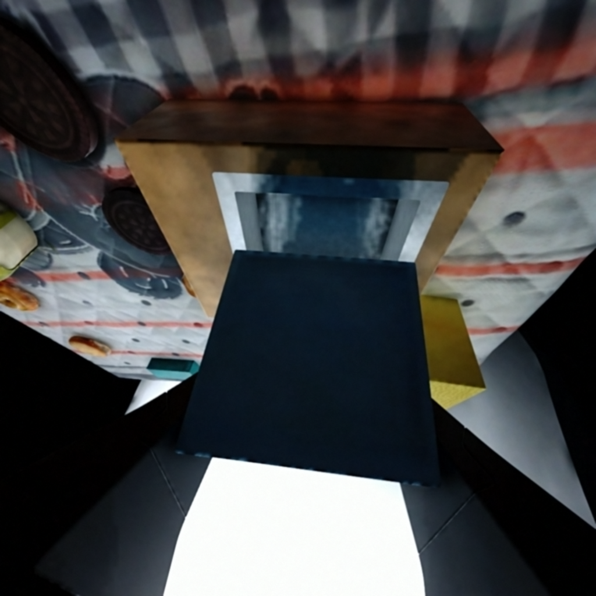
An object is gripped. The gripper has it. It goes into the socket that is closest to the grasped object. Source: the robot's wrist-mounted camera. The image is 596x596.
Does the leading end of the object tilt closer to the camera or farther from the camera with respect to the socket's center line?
Closer

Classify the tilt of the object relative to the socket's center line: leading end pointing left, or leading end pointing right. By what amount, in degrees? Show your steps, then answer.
Leading end at (318, 298)
50 mm back along its center line: (306, 426)
If it were straight, that would be at (307, 422)
The difference has a component of 0.5 px left
At about 3.06 px/mm, that's 0.5 / 3.06 = 0.2 mm
Its rear end leans asin(0.2 / 50) = 0° that way
=> 0 deg

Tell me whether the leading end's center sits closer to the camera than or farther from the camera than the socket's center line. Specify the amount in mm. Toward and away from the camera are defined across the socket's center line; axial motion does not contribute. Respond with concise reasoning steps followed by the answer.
Leading end at (318, 298), socket at (319, 264)
Gap along the axis ≈ 8.8 mm
Pushed straight in, it lands at (319, 283)
Its miss has a component of 18.9 px farther from the camera
Scale that way ≈ 1.59 px/mm
Offset = 18.9 / 1.59 = 11.9 mm
=> Farther, 11.9 mm

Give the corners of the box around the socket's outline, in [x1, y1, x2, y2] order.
[231, 191, 422, 312]

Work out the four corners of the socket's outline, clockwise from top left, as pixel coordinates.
(231, 191), (422, 200), (377, 312), (257, 302)

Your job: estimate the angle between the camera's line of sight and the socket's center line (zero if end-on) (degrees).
44 deg

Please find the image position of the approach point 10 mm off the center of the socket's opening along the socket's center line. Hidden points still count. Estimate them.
(317, 281)

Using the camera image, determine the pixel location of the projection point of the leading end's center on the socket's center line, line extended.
(317, 279)

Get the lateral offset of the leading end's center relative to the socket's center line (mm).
11.9 mm
